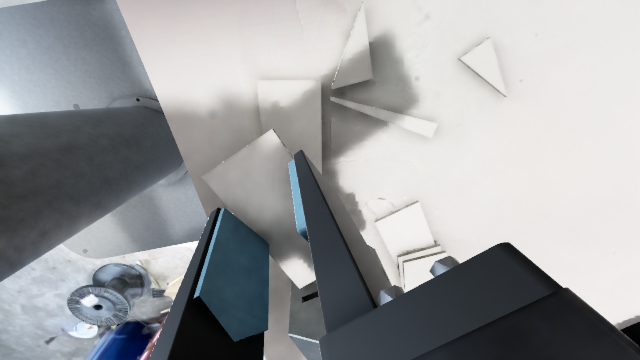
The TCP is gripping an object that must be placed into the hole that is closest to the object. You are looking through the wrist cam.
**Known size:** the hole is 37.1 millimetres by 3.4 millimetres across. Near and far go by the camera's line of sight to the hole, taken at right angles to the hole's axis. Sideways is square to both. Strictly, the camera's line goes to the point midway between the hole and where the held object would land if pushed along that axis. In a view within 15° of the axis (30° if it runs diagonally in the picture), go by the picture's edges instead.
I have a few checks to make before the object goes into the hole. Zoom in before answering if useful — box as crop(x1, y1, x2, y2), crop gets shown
crop(130, 70, 420, 360)
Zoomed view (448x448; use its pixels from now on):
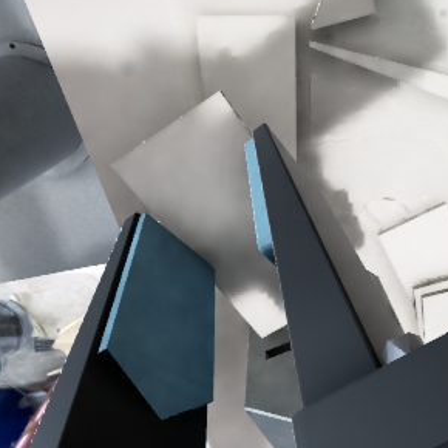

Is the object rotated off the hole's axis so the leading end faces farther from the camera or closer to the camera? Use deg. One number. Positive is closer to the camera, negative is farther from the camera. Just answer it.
+5

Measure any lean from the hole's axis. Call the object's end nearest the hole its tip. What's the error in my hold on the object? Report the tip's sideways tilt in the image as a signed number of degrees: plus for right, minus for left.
7°

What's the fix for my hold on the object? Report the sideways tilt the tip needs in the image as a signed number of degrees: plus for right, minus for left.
-7°

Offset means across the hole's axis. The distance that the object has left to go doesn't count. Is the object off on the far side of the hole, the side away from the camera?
Yes

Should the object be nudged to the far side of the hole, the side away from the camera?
No

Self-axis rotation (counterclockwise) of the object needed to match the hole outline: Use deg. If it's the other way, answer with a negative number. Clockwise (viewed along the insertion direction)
0

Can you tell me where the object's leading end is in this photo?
(307, 310)

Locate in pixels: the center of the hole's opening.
(317, 334)

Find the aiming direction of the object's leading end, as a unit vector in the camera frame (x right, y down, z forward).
[0.54, 0.79, 0.30]

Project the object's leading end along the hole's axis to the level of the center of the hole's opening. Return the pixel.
(316, 324)
